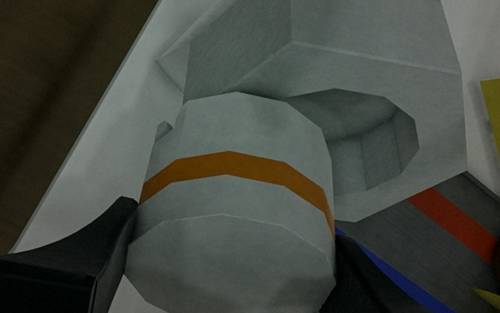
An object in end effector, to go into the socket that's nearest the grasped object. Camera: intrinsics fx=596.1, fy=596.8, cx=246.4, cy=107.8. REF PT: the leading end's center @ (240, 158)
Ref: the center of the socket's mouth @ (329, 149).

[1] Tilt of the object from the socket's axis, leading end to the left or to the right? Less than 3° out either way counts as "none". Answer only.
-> none
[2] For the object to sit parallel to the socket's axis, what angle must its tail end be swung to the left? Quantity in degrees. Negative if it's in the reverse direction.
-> -2.0
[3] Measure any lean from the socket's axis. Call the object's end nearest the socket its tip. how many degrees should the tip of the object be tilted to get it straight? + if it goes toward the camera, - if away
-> +5.6°
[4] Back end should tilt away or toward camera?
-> away
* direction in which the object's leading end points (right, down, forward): [0.07, -0.69, 0.72]
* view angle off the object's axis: 48.4°
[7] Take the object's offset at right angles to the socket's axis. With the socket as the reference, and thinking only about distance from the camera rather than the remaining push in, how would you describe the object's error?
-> Closer to the camera than the target
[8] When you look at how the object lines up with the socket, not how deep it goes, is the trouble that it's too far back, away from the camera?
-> No
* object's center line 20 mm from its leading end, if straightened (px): (238, 206)
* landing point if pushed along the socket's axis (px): (241, 141)
